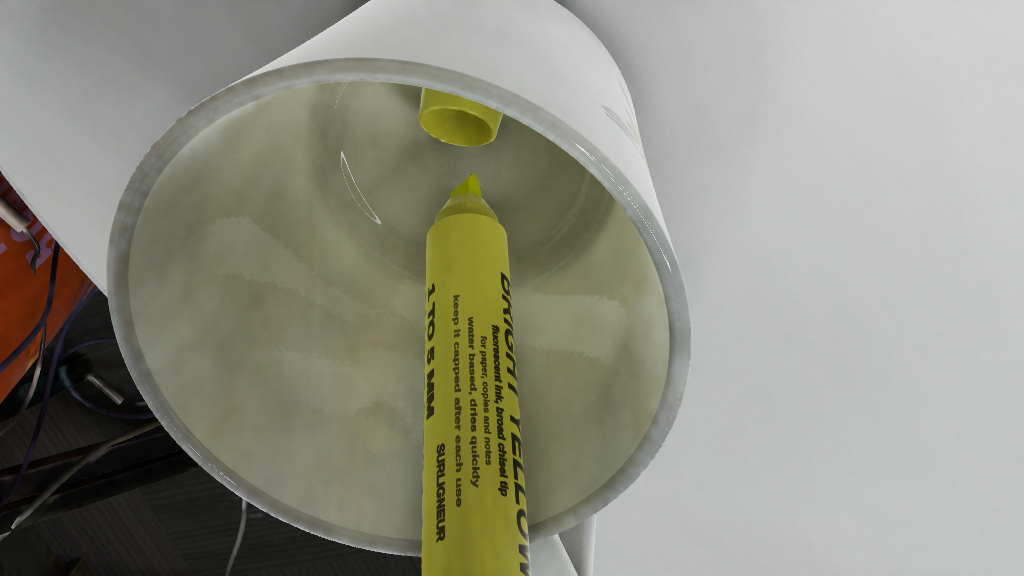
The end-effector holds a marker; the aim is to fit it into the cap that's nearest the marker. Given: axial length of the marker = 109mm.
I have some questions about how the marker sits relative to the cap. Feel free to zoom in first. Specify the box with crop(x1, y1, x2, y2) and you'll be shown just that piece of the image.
crop(340, 30, 640, 330)
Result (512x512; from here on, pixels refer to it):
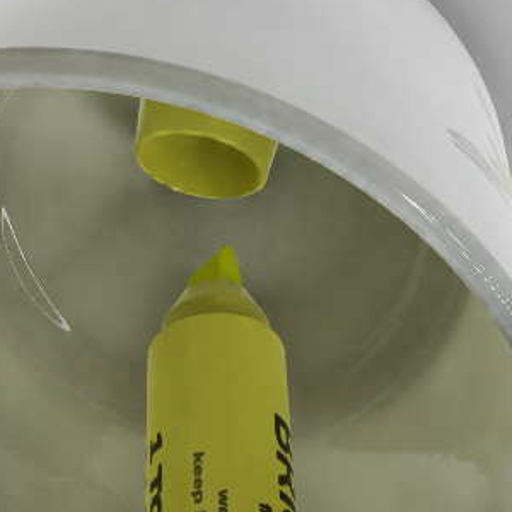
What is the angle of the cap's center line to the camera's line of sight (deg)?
62 deg
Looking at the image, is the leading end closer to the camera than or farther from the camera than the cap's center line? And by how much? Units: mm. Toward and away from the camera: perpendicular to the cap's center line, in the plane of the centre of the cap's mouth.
farther, 8 mm
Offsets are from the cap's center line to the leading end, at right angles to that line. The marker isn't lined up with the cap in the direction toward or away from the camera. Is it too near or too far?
Too far
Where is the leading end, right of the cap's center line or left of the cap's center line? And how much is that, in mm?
right, 4 mm
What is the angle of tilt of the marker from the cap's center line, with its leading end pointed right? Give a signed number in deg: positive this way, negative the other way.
-10
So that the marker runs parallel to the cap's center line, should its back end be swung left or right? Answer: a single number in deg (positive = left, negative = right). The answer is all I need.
10
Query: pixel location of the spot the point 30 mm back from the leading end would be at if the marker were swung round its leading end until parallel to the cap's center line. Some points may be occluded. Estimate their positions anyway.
x=166, y=482
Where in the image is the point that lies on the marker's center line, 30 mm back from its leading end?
x=223, y=454
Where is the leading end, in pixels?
x=217, y=252
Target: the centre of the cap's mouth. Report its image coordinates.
x=200, y=166
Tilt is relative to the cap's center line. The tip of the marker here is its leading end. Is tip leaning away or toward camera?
away
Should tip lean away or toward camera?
toward
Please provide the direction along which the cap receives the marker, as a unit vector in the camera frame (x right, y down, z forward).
[0.18, -0.93, 0.33]
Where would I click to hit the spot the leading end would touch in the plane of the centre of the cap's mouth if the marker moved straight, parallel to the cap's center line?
x=227, y=202
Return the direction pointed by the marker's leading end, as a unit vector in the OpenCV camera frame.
[-0.05, -0.81, 0.58]
